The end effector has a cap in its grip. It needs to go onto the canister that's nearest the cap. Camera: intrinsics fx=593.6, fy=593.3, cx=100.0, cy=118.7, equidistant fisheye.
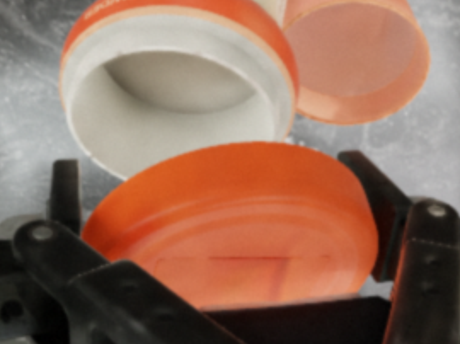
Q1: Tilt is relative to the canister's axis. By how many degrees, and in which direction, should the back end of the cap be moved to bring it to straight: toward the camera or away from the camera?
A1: 5°, away from the camera
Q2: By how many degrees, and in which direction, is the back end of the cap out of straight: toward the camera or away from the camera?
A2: 5°, toward the camera
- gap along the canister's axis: 37.9 mm
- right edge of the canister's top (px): [277, 144]
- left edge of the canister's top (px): [65, 115]
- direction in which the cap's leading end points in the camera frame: [-0.03, -0.67, 0.74]
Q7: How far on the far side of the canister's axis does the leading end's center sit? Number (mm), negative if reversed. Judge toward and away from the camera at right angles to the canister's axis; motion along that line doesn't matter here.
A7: -1.8
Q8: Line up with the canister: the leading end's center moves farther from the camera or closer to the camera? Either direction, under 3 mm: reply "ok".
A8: ok
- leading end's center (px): [226, 245]
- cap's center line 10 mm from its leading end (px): [232, 278]
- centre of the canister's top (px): [170, 129]
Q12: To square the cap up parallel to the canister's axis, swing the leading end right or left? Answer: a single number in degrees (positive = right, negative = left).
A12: +14
